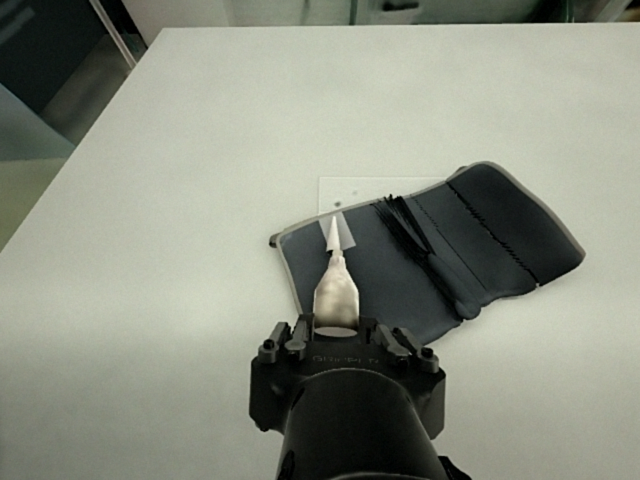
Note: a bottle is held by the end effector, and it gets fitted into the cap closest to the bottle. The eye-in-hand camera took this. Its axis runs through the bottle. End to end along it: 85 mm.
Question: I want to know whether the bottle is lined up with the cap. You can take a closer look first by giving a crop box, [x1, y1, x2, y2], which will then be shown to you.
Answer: [290, 180, 390, 280]
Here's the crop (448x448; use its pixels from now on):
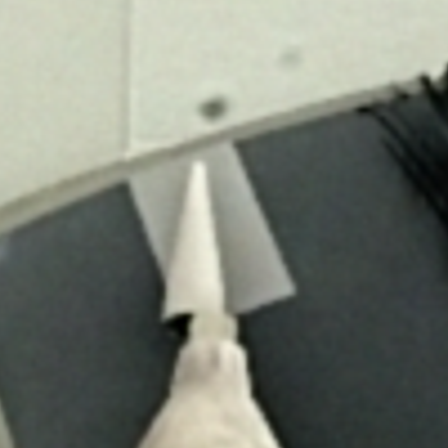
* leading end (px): (212, 323)
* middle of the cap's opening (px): (193, 326)
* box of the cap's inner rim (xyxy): [167, 314, 219, 338]
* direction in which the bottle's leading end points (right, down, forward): [0.07, -0.83, 0.56]
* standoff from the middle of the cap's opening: 1.6 mm
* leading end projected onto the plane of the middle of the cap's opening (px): (213, 317)
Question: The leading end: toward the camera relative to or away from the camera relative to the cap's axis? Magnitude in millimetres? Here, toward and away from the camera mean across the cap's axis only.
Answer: Unclear from this view: somewhere between 8.0 mm toward and 3.0 mm away. A closer look or another angle would help.
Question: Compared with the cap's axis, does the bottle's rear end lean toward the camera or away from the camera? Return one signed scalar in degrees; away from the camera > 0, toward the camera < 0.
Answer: -4
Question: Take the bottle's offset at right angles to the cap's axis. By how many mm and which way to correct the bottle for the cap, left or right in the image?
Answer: 4.9 mm left
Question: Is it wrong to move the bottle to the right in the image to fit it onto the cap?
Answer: Yes
